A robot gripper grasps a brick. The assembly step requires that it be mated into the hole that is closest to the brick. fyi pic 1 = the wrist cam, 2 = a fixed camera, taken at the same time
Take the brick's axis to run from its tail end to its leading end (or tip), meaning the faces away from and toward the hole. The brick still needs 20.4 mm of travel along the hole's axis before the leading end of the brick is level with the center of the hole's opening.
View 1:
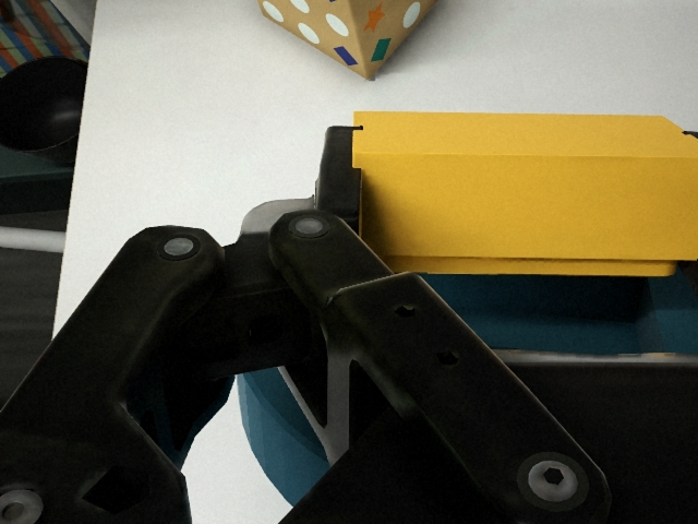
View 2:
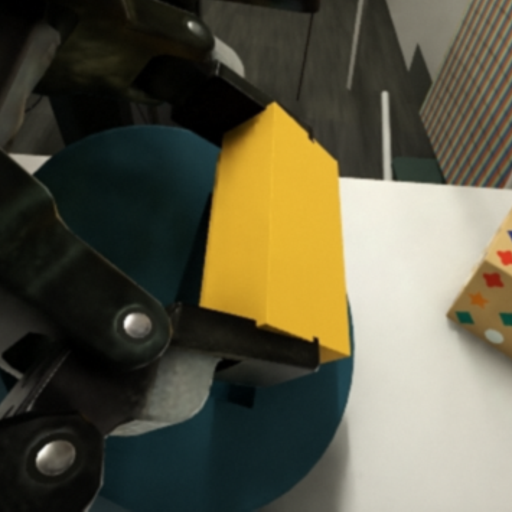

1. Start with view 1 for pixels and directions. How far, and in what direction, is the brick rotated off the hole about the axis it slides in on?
9 degrees counterclockwise

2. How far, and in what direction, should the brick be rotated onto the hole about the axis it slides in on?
9 degrees clockwise

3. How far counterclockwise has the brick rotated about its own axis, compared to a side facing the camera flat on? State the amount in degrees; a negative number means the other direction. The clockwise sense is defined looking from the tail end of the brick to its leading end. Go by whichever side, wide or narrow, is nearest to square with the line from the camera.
12

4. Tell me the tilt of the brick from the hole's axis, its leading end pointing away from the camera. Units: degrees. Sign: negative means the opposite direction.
-10

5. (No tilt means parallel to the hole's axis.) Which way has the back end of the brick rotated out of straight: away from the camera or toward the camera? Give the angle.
Away from the camera, 10°

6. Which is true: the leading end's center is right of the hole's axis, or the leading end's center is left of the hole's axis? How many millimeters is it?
left, 0.4 mm

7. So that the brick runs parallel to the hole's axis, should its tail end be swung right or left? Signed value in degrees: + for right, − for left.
1

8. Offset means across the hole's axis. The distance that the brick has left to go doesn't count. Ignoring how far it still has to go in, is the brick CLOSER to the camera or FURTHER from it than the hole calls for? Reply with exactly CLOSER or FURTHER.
CLOSER

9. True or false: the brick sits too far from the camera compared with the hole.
False
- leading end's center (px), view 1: [510, 248]
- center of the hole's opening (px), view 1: [506, 301]
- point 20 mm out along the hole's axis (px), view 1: [515, 224]
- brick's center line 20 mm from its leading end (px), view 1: [520, 151]
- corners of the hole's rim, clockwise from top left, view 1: [374, 250], [646, 274], [667, 364], [351, 331]
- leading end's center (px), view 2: [243, 250]
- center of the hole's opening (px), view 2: [229, 291]
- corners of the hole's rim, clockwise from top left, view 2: [209, 192], [280, 236], [252, 409], [149, 376]
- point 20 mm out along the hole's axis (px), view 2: [269, 269]
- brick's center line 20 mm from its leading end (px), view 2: [299, 227]
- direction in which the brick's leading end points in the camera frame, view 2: [-0.86, 0.33, 0.40]
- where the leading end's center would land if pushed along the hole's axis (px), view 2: [202, 275]
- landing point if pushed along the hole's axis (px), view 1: [501, 329]
